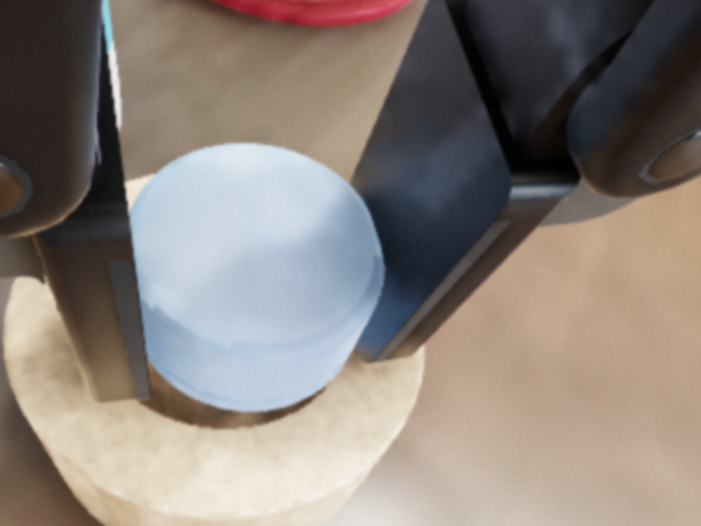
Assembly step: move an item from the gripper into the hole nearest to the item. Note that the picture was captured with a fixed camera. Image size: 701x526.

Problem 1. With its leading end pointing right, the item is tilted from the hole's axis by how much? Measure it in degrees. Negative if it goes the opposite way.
-1
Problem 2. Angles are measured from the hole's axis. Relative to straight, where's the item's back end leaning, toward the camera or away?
It's leaning toward the camera.
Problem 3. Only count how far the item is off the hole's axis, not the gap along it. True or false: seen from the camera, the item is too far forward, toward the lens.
True
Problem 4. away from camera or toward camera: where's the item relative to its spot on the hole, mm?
toward camera, 0.7 mm
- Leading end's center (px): [246, 308]
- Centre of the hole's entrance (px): [224, 311]
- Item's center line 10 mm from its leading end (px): [254, 266]
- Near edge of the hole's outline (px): [211, 428]
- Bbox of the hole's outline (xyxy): [91, 216, 349, 429]
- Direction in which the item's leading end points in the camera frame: [-0.14, 0.39, 0.91]
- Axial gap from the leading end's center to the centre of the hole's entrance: 2.2 mm
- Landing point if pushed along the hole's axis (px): [245, 317]
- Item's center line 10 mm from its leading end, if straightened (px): [252, 260]
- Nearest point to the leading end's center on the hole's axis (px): [225, 302]
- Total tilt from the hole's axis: 6°
